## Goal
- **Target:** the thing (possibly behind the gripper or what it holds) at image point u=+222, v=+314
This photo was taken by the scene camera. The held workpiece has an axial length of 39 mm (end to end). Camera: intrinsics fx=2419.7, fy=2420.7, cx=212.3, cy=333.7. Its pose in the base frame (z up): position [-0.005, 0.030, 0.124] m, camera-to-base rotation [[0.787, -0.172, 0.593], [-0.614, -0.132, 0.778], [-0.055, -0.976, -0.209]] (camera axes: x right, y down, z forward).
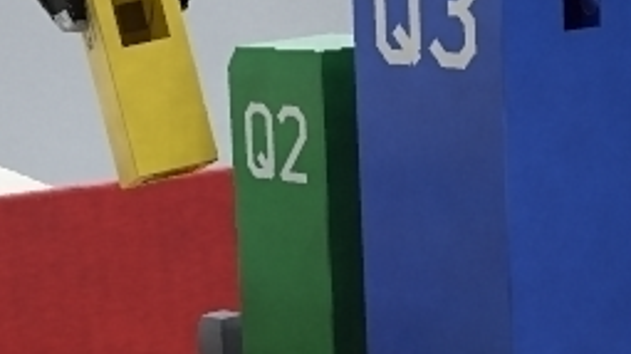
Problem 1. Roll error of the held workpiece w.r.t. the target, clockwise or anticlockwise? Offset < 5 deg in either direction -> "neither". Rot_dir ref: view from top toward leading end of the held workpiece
clockwise
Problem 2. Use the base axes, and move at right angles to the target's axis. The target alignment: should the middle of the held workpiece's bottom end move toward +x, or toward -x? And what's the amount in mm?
6.0 mm +x
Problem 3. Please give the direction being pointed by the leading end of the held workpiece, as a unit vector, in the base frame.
[0.02, -0.29, -0.96]
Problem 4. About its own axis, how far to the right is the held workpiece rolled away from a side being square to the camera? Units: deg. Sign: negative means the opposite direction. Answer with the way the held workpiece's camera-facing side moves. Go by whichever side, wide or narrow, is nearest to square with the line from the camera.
14.0
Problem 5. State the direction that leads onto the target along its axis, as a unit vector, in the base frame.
[0.00, 0.00, -1.00]
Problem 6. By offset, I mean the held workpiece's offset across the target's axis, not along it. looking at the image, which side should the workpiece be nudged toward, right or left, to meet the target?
right
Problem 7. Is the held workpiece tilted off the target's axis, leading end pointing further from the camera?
no
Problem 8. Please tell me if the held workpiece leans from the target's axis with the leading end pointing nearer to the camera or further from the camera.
nearer
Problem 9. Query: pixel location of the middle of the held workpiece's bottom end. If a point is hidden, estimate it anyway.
(169, 174)
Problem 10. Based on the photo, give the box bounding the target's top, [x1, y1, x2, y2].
[198, 309, 246, 319]
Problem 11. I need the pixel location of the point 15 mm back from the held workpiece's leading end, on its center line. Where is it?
(147, 86)
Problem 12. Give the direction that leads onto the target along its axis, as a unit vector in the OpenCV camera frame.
[0.06, 0.98, 0.21]
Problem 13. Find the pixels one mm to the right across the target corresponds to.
6.0
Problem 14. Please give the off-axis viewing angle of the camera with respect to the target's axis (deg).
78.4
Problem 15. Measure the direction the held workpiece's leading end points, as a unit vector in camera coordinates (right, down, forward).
[0.25, 0.97, -0.01]
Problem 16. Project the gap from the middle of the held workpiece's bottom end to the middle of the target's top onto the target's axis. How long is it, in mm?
23.8 mm
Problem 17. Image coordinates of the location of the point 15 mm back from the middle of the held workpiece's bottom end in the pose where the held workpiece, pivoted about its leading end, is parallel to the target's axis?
(164, 83)
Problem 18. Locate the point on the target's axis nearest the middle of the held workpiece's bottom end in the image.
(214, 172)
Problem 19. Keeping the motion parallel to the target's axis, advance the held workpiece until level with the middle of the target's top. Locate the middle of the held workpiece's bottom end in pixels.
(178, 316)
